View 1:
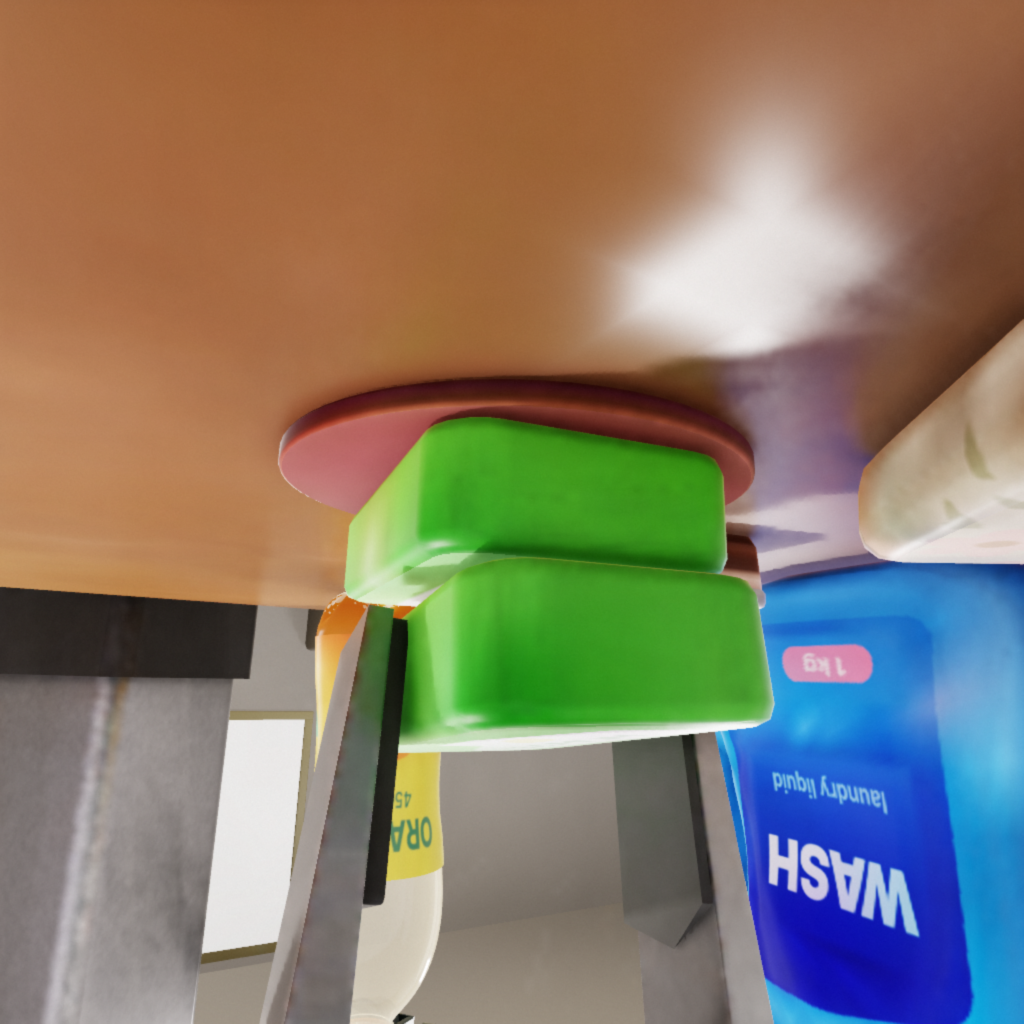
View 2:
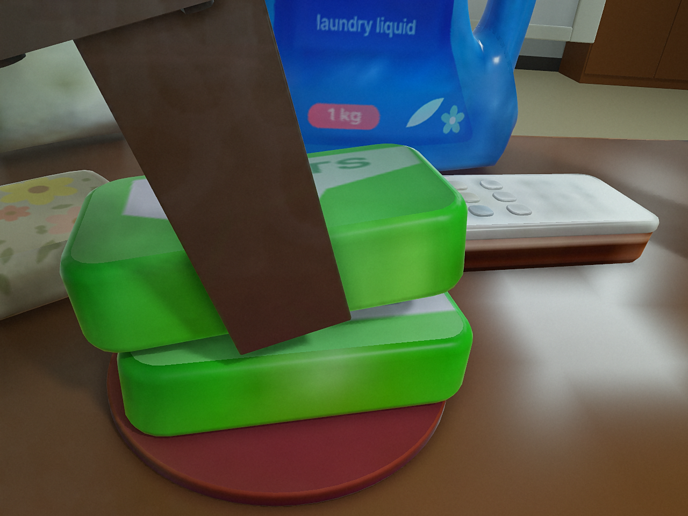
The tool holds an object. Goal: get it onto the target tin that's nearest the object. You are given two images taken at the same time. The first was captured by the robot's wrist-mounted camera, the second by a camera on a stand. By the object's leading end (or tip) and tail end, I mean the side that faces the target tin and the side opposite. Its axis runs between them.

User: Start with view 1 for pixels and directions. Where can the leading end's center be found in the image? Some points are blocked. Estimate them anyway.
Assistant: (519, 623)

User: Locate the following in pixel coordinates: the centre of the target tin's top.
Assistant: (502, 591)

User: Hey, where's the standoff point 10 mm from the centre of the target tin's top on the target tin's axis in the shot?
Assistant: (500, 642)

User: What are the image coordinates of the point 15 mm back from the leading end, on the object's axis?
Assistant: (522, 704)

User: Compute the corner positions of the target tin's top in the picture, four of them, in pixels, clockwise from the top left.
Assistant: (339, 602), (435, 544), (750, 575), (534, 615)

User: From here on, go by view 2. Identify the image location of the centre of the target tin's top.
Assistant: (296, 293)

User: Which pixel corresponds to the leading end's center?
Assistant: (276, 269)

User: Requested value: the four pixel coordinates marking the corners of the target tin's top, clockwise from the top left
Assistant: (133, 252), (414, 239), (486, 341), (113, 377)

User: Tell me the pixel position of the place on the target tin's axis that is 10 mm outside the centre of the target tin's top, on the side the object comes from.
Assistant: (297, 260)

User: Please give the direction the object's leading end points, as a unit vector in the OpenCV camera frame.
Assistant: [0.05, 0.85, 0.52]

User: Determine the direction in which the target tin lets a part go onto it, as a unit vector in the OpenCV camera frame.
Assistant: [-0.08, 0.86, 0.50]

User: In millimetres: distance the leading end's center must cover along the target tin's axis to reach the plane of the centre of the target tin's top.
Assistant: 6.5 mm

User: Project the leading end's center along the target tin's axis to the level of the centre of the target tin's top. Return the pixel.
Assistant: (275, 291)

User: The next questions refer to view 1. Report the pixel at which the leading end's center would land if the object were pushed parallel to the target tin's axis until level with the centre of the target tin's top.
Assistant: (519, 589)

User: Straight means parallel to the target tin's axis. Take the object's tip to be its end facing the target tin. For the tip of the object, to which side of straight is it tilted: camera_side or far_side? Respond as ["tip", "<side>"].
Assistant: ["tip", "far_side"]

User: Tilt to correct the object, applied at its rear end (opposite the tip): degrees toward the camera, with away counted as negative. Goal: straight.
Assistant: -7°

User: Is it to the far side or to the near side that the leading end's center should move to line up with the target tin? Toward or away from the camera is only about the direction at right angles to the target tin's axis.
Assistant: far side

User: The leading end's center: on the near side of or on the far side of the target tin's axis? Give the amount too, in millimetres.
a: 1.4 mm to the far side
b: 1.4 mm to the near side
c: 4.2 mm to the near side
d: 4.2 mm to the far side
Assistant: c

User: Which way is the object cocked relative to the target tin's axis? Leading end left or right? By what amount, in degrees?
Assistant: 3 degrees left

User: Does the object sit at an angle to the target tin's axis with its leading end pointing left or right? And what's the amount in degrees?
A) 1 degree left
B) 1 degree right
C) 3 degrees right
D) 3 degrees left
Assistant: D

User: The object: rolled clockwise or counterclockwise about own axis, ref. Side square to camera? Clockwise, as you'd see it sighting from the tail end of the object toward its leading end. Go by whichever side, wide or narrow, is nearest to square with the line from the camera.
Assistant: clockwise

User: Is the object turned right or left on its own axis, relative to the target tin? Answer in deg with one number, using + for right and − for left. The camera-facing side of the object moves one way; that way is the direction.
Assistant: +1

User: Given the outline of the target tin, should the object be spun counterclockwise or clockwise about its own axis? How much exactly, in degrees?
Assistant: 1 degree counterclockwise
